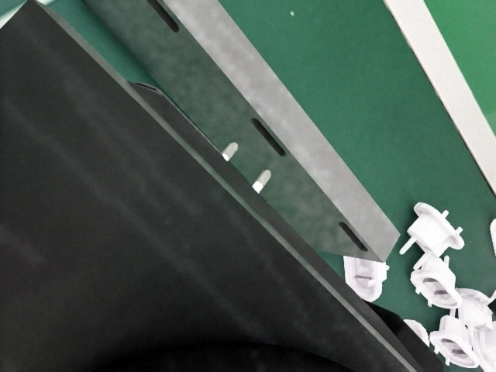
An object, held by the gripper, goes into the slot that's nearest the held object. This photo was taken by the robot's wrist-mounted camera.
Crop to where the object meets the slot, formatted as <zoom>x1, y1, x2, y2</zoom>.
<zoom>230, 60, 350, 180</zoom>
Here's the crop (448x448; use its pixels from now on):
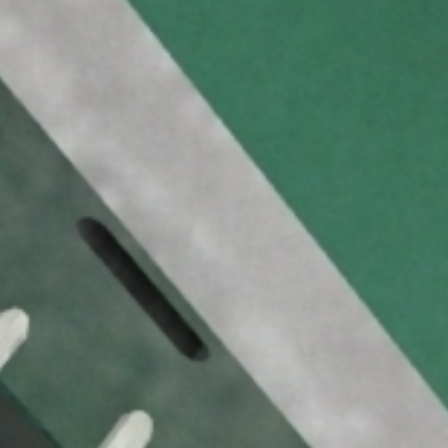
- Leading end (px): [82, 366]
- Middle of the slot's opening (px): [143, 291]
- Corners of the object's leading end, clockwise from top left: [13, 298], [162, 421], [148, 432], [3, 312]
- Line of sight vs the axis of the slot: 61°
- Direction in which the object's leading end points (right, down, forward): [0.55, -0.73, 0.40]
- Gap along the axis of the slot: 15.9 mm
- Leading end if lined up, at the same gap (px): [64, 384]
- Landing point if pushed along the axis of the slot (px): [164, 269]
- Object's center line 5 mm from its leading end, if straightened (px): [55, 398]
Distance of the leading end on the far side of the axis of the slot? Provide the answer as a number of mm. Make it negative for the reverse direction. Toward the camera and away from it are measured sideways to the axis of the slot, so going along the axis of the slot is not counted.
-6.9
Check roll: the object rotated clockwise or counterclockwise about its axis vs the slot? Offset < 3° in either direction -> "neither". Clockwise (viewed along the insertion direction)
Counterclockwise
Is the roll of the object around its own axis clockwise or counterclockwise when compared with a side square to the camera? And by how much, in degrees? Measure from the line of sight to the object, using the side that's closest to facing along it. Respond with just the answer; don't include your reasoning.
Clockwise, 3°
